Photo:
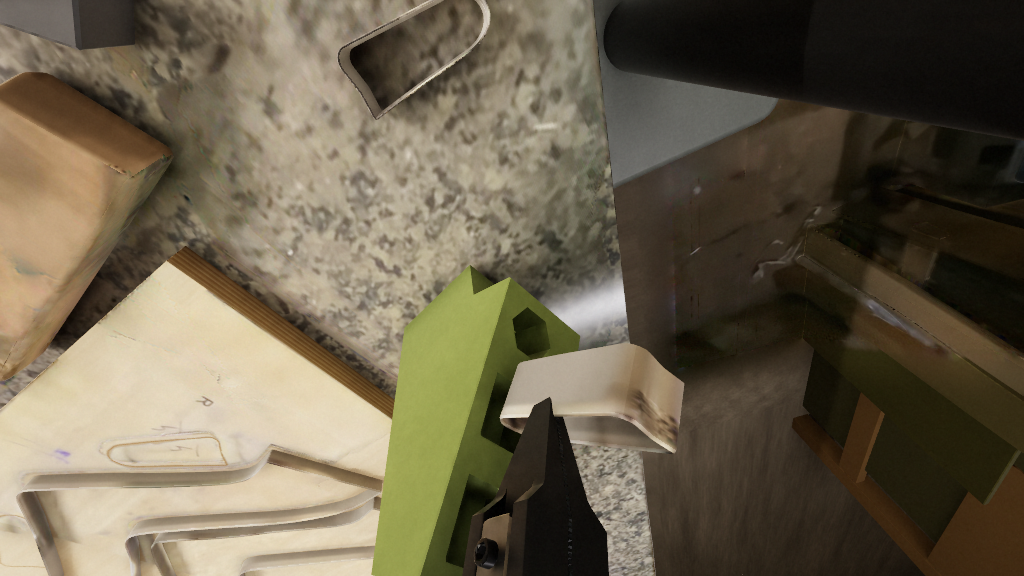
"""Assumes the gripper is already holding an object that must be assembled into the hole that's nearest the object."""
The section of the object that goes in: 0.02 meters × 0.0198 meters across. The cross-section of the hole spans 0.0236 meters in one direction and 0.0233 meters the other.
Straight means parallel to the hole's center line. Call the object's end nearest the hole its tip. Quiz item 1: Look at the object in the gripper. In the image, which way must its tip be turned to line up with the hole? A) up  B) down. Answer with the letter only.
B
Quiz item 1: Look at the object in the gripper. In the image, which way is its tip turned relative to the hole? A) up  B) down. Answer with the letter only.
A
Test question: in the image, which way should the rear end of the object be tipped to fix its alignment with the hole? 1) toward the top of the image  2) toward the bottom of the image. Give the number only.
1
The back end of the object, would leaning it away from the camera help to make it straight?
Yes
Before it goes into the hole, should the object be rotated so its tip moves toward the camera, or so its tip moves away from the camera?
It should be rotated so its tip moves toward the camera.
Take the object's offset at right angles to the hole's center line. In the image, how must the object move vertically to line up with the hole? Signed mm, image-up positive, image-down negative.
-5.1 mm
